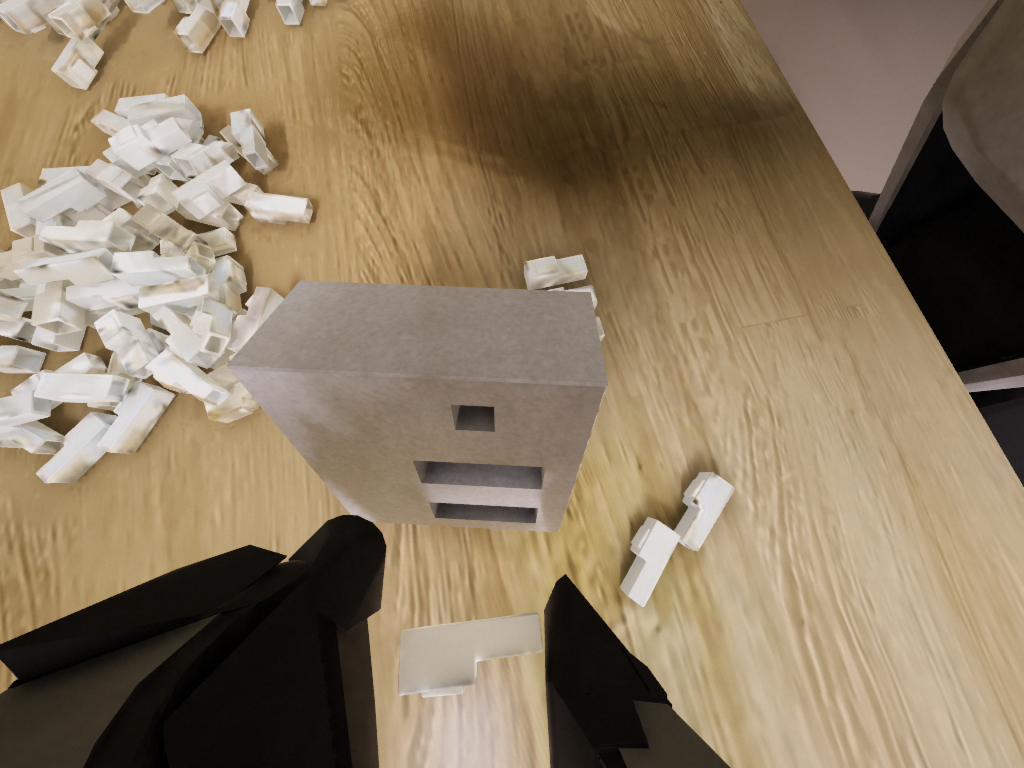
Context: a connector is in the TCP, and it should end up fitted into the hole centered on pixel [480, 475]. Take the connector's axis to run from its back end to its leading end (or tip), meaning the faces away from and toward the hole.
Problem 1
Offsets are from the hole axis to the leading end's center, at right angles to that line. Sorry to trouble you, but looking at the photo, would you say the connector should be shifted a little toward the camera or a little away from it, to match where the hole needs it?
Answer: toward
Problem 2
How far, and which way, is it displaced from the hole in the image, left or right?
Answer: 1.7 mm right
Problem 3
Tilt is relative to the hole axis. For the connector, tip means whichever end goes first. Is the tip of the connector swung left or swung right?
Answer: It's swung left.
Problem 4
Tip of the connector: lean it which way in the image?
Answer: Right
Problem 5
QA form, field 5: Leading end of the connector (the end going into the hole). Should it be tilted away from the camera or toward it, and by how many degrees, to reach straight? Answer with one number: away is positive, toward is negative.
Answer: 8°
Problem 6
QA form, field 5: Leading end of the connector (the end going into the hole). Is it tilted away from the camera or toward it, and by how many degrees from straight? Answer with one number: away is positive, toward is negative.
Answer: -8°
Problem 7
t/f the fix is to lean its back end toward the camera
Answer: true
